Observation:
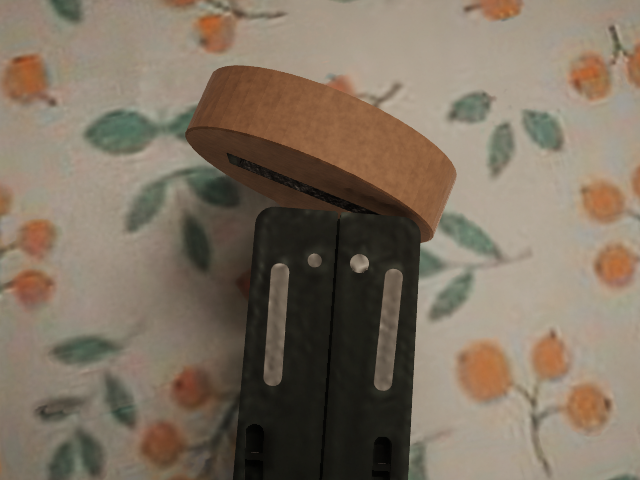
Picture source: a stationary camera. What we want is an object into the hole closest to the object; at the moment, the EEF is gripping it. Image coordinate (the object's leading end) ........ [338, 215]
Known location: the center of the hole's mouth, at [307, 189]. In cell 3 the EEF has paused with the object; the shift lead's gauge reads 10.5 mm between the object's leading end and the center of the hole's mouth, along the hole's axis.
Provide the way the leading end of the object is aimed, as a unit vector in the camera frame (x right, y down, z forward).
[0.07, -0.98, 0.19]

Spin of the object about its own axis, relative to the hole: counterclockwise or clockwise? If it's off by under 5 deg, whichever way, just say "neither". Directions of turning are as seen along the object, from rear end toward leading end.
neither

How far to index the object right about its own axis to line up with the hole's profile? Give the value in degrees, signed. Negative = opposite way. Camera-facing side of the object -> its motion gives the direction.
-1

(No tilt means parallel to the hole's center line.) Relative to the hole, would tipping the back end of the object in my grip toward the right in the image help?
No

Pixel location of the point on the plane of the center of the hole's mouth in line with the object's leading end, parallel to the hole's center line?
[348, 190]

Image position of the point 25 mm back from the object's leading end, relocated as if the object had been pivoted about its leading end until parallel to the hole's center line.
[312, 276]

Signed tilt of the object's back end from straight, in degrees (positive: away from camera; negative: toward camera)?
-3°

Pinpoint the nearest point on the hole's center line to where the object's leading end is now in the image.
[297, 213]

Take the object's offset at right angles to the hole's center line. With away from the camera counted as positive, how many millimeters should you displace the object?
28.8 mm

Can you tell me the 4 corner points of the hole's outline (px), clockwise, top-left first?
[235, 156], [380, 215], [377, 222], [238, 166]
